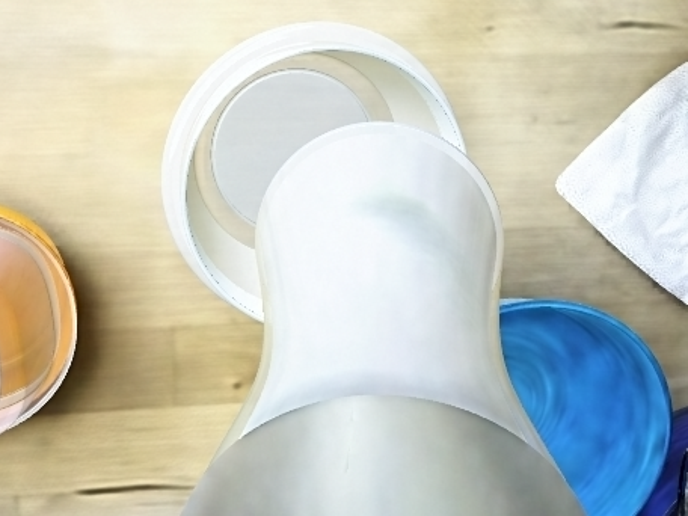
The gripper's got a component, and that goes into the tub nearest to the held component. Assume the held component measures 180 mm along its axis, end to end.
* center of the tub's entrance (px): [330, 196]
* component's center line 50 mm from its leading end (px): [379, 320]
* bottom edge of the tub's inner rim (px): [328, 330]
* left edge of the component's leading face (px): [255, 239]
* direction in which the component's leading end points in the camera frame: [0.08, -0.29, 0.95]
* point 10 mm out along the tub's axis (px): [336, 204]
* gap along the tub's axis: 35 mm
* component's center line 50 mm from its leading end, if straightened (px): [439, 314]
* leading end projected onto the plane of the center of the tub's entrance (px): [348, 208]
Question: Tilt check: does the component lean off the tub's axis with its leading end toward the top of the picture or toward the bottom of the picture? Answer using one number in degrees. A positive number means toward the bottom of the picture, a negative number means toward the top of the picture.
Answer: -1.2
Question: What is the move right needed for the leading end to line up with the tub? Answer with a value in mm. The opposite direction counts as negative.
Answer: -5
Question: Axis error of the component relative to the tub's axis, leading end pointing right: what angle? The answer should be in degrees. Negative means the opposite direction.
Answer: 13.8
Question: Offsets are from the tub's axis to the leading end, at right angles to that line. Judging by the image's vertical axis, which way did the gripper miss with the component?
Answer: Down
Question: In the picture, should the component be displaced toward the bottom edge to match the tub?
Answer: No
